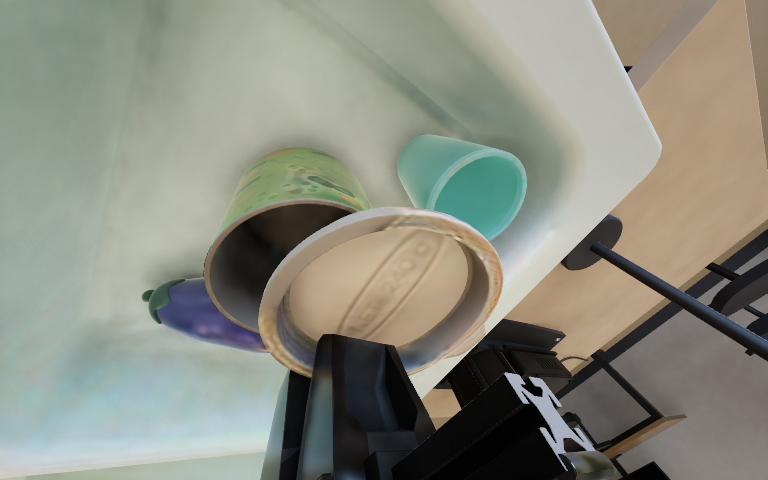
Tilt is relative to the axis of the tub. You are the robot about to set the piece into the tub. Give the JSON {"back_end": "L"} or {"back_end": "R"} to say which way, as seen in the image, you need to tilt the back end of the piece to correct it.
{"back_end": "R"}
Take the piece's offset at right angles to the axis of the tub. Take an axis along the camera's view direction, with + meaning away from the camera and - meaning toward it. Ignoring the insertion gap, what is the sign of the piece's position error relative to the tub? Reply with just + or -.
-
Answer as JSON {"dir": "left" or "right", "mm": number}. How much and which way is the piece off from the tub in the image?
{"dir": "right", "mm": 22}
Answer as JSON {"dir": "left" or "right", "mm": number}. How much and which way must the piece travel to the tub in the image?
{"dir": "left", "mm": 22}
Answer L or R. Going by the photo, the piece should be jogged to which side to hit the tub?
L
